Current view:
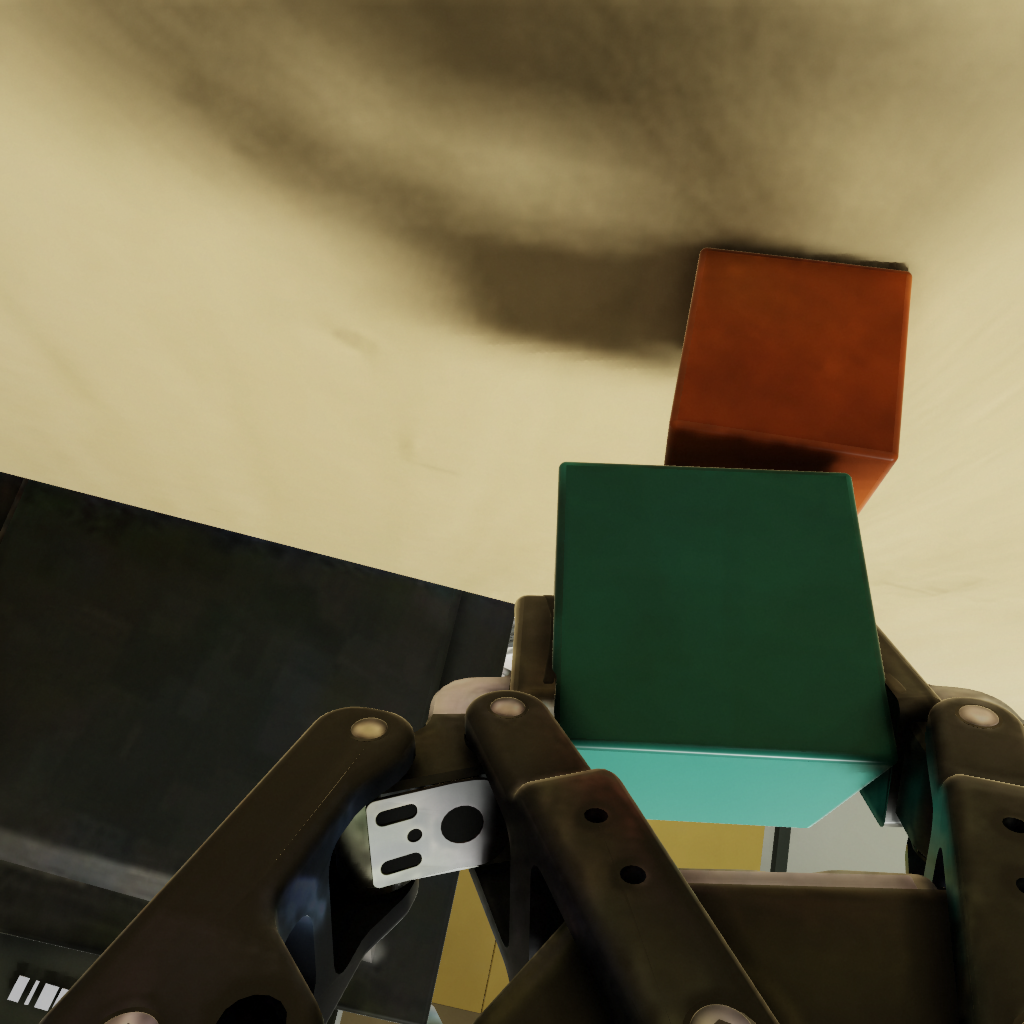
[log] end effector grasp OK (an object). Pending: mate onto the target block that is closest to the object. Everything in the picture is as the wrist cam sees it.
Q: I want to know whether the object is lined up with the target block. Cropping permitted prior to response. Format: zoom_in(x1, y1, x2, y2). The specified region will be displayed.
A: zoom_in(360, 330, 970, 940)
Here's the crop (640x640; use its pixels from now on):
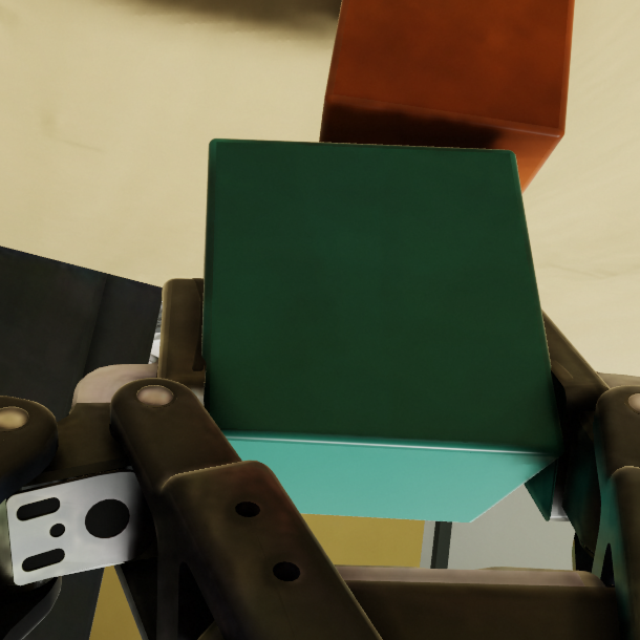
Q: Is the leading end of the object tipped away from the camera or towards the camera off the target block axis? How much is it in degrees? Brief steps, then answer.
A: If it were straight, the object would be seen about 70° from end-on
It's seen about 61° from end-on
Its back end leans 70 - 61 = 9° towards the camera, so its leading end points away from the camera
So: 9° away
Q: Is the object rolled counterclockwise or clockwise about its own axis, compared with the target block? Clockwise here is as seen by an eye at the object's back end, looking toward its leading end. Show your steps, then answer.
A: Across its leading end, its midline runs from (205, 206) to (477, 218)
Matched to the target block, that would run from (205, 210) to (479, 214)
So it's rolled about 3° clockwise
So: Clockwise
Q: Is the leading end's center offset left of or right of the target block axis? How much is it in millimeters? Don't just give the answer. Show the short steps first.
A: Leading end at (340, 212), target block at (424, 163)
Gap along the axis ≈ 10.6 mm
Pushed straight on, it lands at (349, 160)
Its miss has a component of 74.7 px left
Scale that way ≈ 5.48 px/mm
Offset = 74.7 / 5.48 = 13.6 mm
So: 13.6 mm left
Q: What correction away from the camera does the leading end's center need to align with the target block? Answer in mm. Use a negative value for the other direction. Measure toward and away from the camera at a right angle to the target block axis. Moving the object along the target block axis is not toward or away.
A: -3.6
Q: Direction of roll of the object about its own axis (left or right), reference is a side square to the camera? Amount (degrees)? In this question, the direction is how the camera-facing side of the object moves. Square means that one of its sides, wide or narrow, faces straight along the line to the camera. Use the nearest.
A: 10° right
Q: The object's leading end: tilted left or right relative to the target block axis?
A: Left
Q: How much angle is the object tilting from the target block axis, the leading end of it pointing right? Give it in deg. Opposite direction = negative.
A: -11
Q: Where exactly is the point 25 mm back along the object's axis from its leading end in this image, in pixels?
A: (345, 338)
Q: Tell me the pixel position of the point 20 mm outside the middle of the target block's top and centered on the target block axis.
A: (410, 266)
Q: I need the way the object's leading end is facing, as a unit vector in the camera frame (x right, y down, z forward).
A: [0.06, -0.87, 0.50]
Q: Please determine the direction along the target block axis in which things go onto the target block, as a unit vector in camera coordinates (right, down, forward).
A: [0.22, -0.92, 0.33]
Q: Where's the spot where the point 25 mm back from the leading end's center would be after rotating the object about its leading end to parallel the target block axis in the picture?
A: (318, 342)
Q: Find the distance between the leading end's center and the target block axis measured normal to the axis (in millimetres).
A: 14.1
